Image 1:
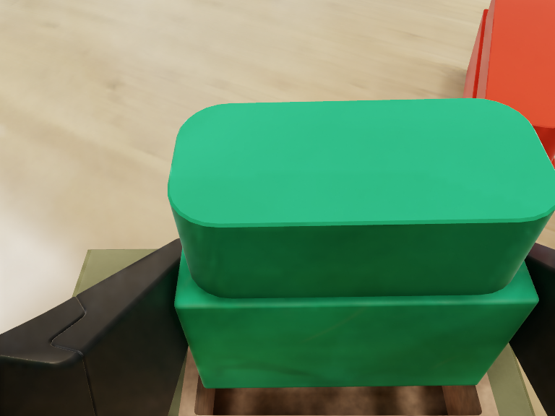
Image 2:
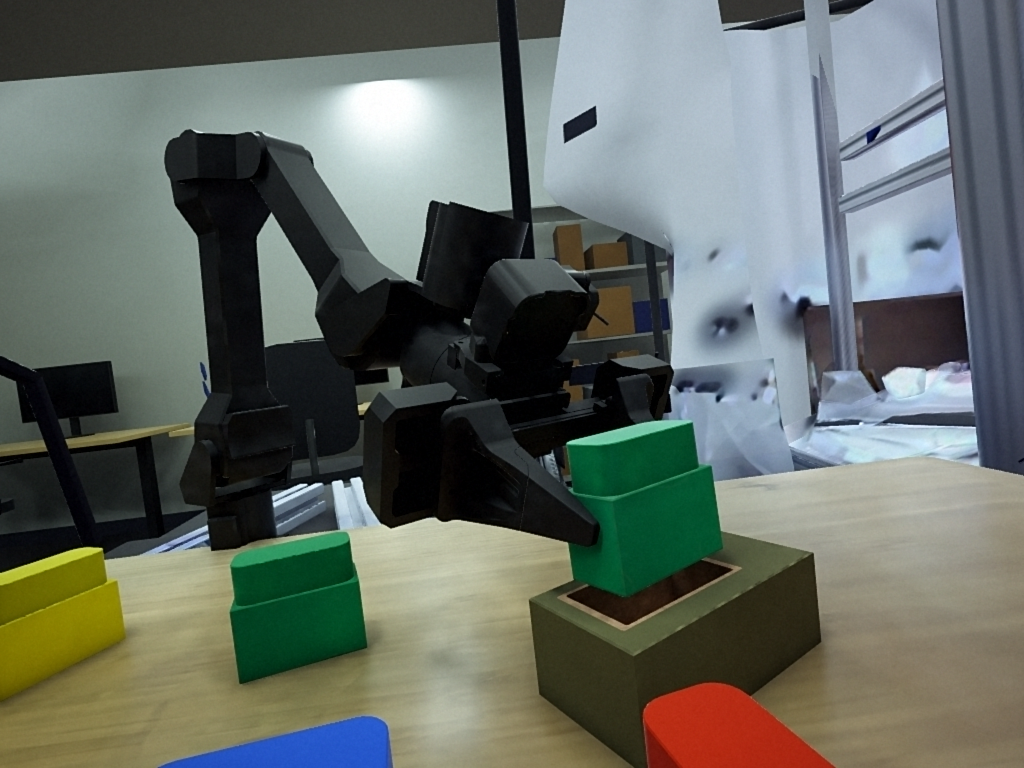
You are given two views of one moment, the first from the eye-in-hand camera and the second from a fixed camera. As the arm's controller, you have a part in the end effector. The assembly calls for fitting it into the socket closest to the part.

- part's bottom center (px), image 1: [335, 324]
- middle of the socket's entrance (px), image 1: [332, 344]
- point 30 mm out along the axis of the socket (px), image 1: [338, 278]
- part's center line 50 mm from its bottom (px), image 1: [353, 189]
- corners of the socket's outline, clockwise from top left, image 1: [209, 287], [449, 285], [483, 415], [193, 415]
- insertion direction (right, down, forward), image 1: [0.03, 0.68, 0.73]
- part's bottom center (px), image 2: [649, 563]
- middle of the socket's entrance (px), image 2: [651, 582]
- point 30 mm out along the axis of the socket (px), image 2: [644, 515]
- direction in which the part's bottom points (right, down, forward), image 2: [0.14, 0.99, 0.01]
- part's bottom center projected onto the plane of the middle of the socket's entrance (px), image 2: [651, 583]
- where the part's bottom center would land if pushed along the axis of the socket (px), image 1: [333, 342]
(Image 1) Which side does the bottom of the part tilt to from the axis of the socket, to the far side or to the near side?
far side
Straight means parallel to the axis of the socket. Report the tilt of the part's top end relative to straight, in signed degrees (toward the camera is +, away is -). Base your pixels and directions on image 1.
+3°
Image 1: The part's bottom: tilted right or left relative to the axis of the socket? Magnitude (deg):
left, 1°
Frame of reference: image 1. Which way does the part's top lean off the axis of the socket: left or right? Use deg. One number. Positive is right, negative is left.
1
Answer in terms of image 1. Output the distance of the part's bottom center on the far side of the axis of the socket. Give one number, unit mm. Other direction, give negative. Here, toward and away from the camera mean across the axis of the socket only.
0.8
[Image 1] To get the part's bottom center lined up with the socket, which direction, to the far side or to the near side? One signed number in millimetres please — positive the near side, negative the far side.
0.8
